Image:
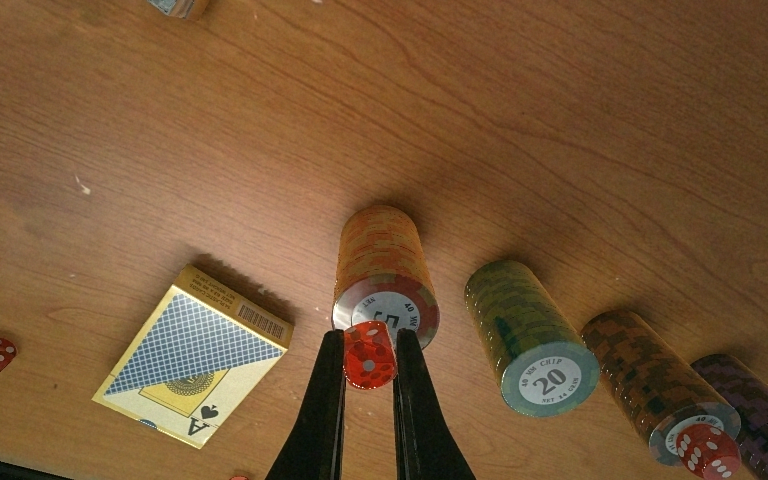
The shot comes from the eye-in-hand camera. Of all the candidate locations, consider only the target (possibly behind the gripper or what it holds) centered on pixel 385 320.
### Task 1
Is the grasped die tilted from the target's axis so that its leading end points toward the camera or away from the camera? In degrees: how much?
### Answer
away, 15°
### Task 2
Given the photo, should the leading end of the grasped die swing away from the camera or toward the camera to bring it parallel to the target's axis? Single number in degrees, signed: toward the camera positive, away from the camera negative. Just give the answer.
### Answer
15
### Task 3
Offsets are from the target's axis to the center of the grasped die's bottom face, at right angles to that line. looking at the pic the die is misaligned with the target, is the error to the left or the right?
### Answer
to the left
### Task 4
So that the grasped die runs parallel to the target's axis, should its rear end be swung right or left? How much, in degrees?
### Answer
left, 1°
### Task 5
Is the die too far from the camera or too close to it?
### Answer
Too close to the camera, by 1 mm.
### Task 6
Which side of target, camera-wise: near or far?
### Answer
Near.
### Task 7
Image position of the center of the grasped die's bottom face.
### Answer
(368, 343)
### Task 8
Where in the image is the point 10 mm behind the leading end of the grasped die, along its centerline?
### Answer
(368, 356)
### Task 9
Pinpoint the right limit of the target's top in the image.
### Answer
(440, 318)
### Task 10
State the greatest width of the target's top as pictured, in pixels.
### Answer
109 px
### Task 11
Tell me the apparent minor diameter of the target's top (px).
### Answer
90 px
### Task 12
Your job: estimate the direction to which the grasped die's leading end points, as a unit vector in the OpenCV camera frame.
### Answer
[-0.05, -0.18, 0.98]
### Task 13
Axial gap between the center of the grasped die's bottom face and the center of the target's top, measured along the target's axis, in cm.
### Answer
1.4 cm
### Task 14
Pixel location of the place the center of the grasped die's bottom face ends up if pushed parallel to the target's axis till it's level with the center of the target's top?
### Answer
(368, 318)
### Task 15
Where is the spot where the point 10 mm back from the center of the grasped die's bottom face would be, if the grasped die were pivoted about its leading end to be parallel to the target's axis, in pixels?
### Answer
(368, 363)
